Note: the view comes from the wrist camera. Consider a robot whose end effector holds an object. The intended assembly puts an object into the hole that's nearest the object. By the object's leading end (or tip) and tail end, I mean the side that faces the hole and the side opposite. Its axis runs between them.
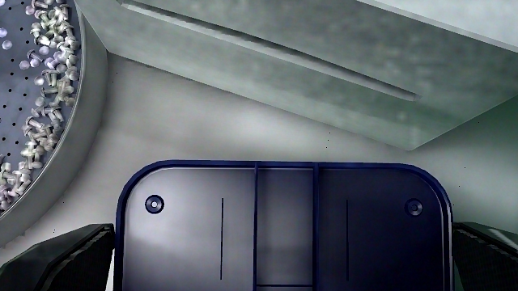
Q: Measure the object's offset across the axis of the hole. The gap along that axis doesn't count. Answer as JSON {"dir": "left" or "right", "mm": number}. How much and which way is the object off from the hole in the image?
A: {"dir": "right", "mm": 11}
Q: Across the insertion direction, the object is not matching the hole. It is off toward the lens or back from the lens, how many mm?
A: Toward the lens, 1 mm.
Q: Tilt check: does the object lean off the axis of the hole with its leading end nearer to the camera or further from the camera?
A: nearer
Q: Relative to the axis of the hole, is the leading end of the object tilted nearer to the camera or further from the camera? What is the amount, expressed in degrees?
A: 5 deg nearer
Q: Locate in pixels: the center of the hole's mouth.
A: [267, 47]
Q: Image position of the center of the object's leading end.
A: [284, 161]
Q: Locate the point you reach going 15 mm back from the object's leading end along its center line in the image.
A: [284, 233]
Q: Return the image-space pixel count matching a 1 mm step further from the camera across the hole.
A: 1.7
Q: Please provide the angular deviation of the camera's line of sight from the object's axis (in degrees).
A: 86
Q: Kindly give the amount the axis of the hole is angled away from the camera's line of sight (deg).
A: 69
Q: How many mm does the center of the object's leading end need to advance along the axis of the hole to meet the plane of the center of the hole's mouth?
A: 23 mm
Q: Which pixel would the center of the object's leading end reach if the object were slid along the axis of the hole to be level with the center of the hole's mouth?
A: [316, 62]
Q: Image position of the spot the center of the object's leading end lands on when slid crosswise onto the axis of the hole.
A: [233, 144]
